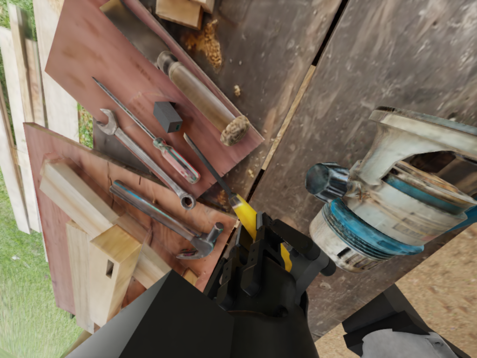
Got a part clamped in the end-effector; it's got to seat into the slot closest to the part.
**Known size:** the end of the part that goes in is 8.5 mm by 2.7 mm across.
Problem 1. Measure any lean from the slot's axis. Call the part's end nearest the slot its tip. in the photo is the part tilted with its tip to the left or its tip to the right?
left
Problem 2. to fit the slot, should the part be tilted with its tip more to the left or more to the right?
right
